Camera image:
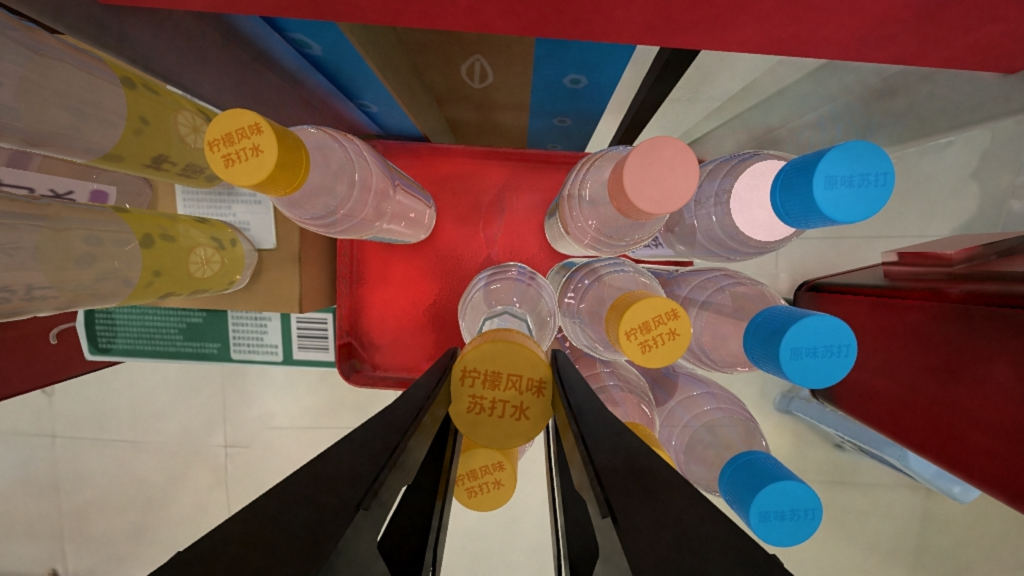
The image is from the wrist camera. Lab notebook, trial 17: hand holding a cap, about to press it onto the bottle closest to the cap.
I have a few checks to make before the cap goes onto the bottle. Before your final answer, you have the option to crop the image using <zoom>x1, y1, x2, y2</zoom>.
<zoom>420, 300, 600, 480</zoom>
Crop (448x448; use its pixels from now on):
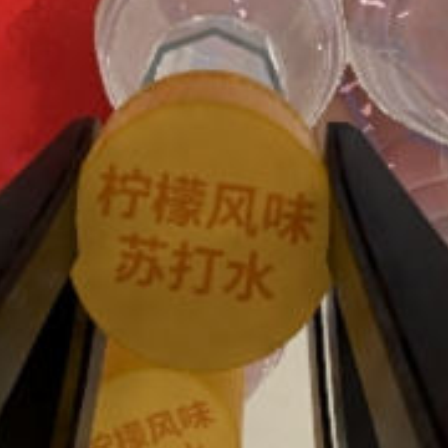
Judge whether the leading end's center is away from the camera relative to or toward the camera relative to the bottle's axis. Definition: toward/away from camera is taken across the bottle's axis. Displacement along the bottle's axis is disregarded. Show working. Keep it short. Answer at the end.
Leading end at (206, 188), bottle at (212, 103)
Gap along the axis ≈ 29.0 mm
Pushed straight on, it lands at (214, 123)
Its miss has a component of 20.2 px away from the camera
Scale that way ≈ 5.81 px/mm
Offset = 20.2 / 5.81 = 3.5 mm
So: away
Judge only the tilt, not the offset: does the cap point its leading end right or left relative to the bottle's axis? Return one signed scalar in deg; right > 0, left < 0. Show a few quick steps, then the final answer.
Leading end at (206, 188)
10 mm back along its center line: (203, 212)
If it were straight, that would be at (202, 219)
The difference has a component of 0.5 px right
At about 8.42 px/mm, that's 0.5 / 8.42 = 0.1 mm
Its tail end leans asin(0.1 / 10) = 1° that way, so its leading end points left
So: -1
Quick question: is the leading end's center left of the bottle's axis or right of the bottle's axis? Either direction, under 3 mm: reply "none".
none
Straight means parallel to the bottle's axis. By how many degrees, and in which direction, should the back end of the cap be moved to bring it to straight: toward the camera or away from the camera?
5°, away from the camera
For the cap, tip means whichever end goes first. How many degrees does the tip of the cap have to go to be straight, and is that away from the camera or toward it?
5°, toward the camera
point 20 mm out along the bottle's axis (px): (206, 140)
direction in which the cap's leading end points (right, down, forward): [0.00, -0.01, 1.00]
